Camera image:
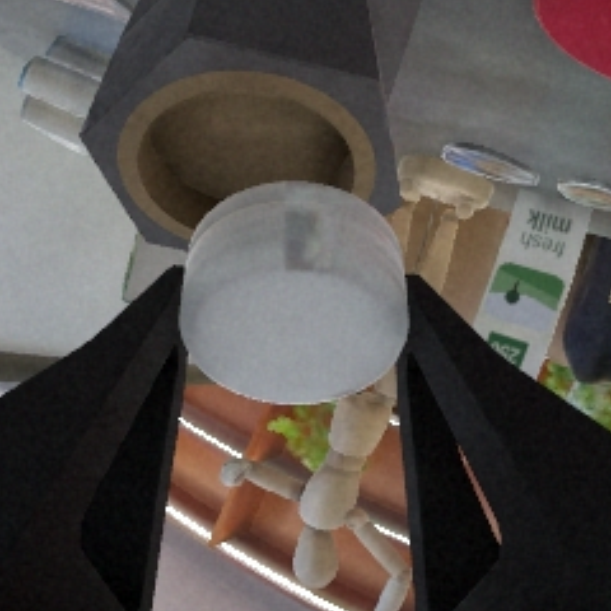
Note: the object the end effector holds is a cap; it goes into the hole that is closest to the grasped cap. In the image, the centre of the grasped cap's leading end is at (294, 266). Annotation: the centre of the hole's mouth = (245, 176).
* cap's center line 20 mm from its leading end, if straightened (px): (293, 357)
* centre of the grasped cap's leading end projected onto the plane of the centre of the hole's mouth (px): (295, 198)
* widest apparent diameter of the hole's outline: 219 px
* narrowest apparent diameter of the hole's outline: 151 px
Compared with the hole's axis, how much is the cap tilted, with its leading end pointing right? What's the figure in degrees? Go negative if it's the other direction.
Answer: 1
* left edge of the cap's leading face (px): (188, 259)
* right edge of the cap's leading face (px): (399, 271)
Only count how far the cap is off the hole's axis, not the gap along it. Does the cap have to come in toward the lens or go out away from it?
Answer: in
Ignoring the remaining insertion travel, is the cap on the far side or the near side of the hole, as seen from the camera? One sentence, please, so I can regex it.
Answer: It is on the far side.
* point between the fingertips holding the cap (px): (294, 295)
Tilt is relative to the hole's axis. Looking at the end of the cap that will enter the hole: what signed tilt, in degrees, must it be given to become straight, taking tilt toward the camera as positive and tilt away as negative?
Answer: 14°
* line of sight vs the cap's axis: 41 degrees
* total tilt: 14 degrees
